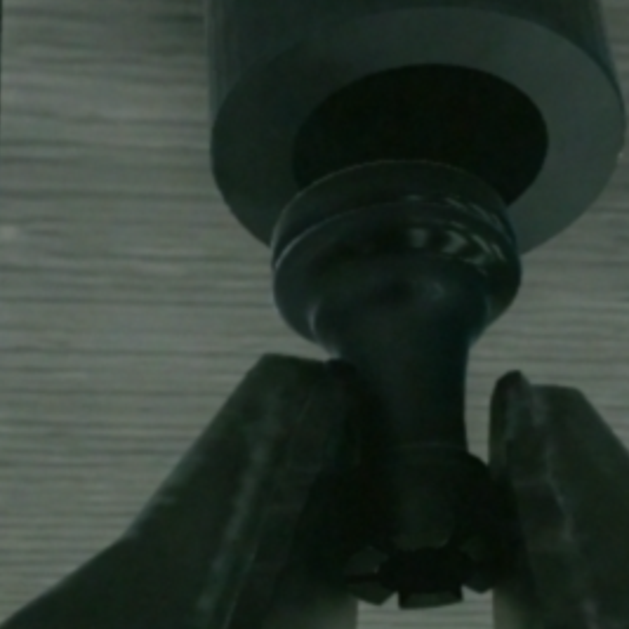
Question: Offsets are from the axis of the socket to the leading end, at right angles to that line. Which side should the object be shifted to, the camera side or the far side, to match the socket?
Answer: The far side, 1 mm.
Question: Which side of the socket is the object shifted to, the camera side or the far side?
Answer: The camera side, 1 mm.
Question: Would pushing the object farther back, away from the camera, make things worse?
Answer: No
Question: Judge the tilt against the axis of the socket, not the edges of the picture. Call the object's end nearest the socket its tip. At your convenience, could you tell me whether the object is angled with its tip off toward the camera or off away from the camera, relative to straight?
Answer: Toward
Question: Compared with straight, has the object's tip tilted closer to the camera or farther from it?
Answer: Closer to the camera.
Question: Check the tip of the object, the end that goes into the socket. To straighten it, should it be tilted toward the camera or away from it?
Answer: Away from it
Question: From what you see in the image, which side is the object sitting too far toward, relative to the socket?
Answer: The left
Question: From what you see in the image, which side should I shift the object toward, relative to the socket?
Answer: The right
